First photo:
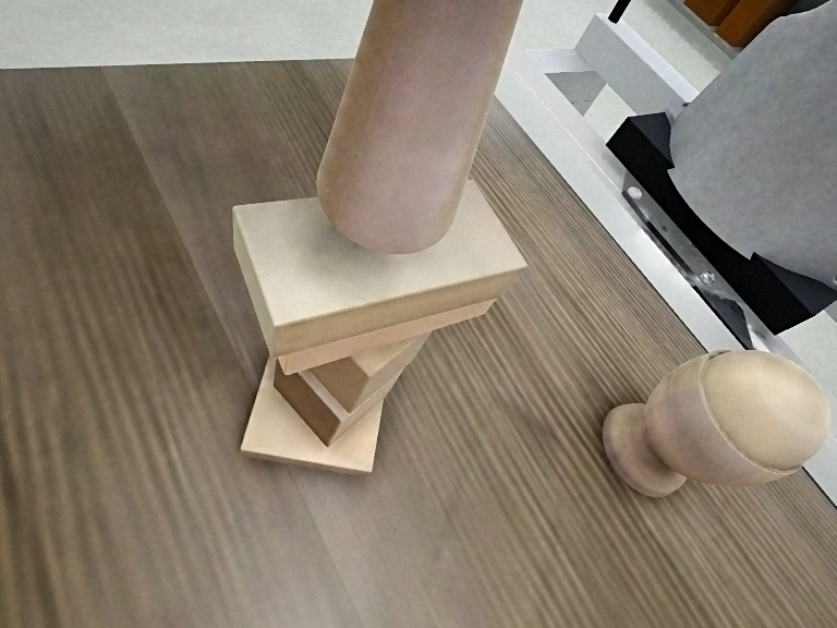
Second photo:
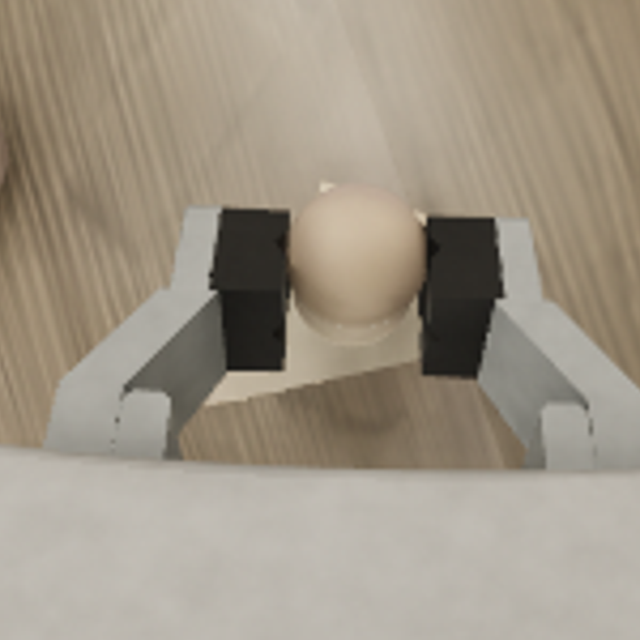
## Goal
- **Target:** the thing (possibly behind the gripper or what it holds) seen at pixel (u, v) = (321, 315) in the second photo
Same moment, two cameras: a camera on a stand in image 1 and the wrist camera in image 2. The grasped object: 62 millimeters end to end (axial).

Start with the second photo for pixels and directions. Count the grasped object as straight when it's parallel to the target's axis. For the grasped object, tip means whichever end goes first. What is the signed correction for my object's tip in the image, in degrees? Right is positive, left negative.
9°
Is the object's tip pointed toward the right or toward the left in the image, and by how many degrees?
Toward the left, 9°
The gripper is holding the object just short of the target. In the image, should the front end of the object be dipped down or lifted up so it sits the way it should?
up
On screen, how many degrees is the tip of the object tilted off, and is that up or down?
8°, down
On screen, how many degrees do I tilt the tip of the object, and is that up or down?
8°, up
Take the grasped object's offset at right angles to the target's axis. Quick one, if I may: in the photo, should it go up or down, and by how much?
Down, 7.9 mm
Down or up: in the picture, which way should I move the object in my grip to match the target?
down
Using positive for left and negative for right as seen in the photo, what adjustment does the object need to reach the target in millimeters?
+8.1 mm
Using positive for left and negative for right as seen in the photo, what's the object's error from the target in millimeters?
-8.1 mm
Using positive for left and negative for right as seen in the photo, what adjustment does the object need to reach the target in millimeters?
+8.1 mm
